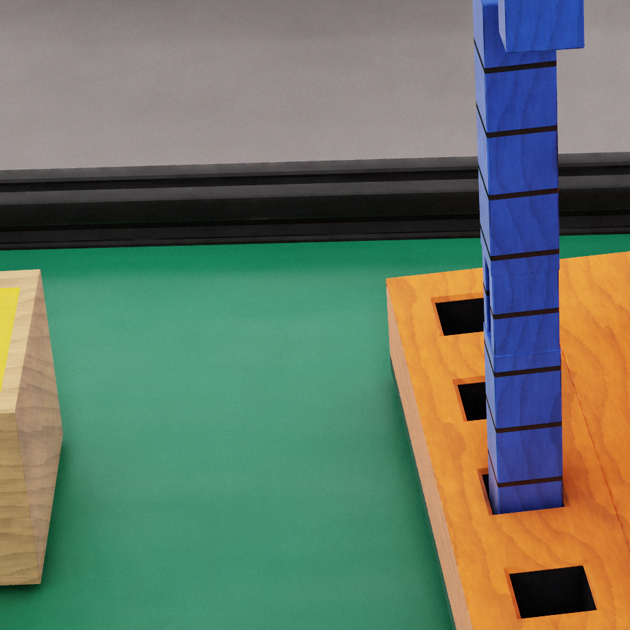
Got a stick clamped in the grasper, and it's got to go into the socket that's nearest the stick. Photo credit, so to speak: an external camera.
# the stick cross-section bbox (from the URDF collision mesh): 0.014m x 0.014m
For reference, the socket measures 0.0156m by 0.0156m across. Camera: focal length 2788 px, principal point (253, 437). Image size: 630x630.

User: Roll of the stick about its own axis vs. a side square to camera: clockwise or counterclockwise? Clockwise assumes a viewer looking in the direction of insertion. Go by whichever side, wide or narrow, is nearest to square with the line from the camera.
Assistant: Counterclockwise
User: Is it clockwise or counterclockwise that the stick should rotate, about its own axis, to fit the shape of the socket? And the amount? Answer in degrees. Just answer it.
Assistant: 4° counterclockwise
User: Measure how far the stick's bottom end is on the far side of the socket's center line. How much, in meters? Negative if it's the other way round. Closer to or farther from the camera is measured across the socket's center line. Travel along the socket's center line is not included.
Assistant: 0.003
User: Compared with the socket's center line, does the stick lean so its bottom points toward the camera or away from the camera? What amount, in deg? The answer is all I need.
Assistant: 10° toward
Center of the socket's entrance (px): (552, 588)
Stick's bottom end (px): (541, 40)
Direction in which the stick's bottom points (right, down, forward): [0.07, 0.91, 0.41]
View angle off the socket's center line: 52°
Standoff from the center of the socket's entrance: 0.123 m
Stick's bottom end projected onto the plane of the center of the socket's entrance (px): (551, 579)
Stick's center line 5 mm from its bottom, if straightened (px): (540, 15)
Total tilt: 10°
